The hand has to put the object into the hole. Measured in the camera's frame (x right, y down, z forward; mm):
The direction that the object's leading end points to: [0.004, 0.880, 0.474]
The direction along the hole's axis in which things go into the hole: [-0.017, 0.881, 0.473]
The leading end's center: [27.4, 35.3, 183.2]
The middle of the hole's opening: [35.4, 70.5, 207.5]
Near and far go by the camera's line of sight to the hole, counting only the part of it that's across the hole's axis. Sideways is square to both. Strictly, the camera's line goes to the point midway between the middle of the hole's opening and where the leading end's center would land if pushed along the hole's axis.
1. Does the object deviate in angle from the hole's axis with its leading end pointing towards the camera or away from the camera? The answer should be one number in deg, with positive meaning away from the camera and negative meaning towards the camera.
0

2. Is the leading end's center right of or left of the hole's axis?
left

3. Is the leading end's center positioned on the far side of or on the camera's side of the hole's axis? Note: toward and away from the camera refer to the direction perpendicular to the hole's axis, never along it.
camera's side

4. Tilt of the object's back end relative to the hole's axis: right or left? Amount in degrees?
1° left
